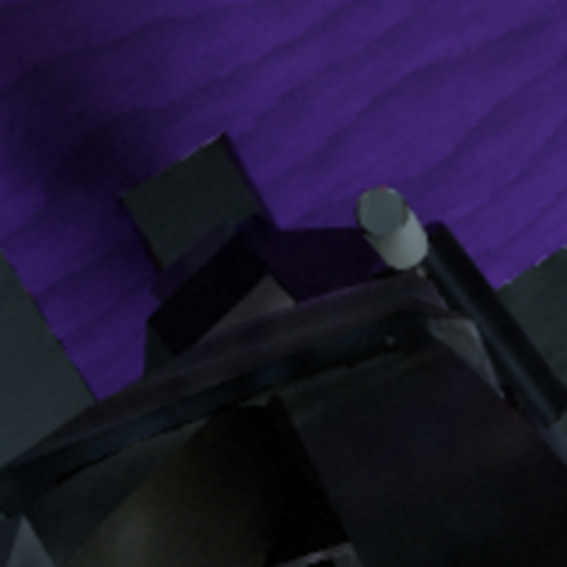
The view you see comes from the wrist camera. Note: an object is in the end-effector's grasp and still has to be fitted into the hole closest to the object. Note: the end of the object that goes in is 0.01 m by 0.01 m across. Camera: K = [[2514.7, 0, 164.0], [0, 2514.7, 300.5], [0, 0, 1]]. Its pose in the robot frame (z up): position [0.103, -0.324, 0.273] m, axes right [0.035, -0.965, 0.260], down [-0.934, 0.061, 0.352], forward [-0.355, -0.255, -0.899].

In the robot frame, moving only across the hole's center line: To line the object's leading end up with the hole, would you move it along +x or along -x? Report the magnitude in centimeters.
0.5 cm +x
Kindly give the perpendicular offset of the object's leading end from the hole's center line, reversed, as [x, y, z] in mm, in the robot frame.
[5.4, 0.4, 0.0]
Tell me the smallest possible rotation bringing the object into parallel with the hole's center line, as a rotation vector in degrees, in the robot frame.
[0, 0, 0]
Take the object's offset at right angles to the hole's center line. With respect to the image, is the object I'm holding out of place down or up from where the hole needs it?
down
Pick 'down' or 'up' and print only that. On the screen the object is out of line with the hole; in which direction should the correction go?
up
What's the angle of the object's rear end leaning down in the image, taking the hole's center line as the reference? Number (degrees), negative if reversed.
0
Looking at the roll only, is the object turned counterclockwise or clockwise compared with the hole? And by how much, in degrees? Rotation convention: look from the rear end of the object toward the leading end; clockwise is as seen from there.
13° counterclockwise
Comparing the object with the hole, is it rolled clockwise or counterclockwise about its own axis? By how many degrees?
13° counterclockwise
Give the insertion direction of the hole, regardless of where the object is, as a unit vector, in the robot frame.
[0.00, 0.00, -1.00]
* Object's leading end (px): (207, 273)
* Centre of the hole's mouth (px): (200, 214)
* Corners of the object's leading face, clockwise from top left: (150, 276), (211, 217), (264, 271), (204, 329)
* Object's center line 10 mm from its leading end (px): (238, 311)
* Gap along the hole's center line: 0.2 cm
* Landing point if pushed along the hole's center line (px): (202, 267)
